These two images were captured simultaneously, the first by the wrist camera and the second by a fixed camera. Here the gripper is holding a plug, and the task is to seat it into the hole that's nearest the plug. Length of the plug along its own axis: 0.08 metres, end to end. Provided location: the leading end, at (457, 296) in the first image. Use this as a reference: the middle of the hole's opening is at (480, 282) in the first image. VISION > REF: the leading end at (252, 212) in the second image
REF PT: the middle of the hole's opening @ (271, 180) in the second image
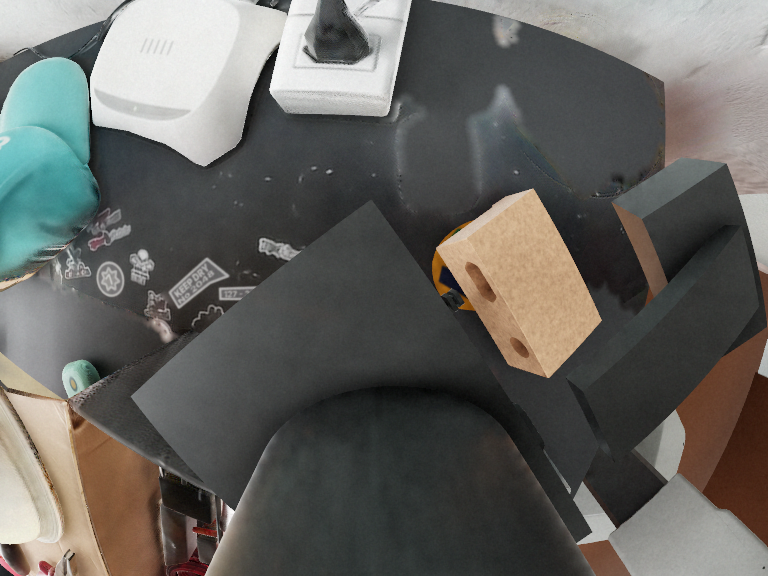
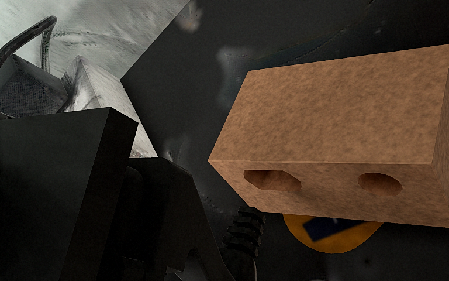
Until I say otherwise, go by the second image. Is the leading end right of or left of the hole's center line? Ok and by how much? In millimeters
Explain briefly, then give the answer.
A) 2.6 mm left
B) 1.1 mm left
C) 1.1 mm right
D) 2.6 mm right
Leading end at (252, 212), hole at (271, 180)
Gap along the axis ≈ 15.8 mm
Pushed straight in, it lands at (265, 178)
Its miss has a component of 6.5 px left
Scale that way ≈ 2.5 px/mm
Offset = 6.5 / 2.5 = 2.6 mm
So: A
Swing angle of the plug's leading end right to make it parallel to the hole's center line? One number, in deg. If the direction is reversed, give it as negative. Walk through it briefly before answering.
Leading end at (252, 212)
20 mm back along its center line: (235, 260)
If it were straight, that would be at (234, 260)
The difference has a component of 0.1 px right
At about 2.74 px/mm, that's 0.1 / 2.74 = 0.0 mm
Its rear end leans asin(0.0 / 20) = 0° that way
So: 0
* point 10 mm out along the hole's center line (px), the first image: (466, 293)
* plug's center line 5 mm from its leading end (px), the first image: (449, 302)
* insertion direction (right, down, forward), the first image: [0.79, -0.58, 0.19]
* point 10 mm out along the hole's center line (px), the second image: (263, 202)
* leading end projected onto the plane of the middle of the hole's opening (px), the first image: (479, 278)
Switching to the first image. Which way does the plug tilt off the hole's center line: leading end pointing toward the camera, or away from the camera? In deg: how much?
0°
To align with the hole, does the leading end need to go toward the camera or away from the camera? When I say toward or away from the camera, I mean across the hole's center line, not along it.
away
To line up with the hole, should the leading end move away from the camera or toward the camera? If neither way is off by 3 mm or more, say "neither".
neither
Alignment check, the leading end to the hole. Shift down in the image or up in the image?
down
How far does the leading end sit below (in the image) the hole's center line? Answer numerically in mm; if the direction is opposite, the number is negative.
-1.7
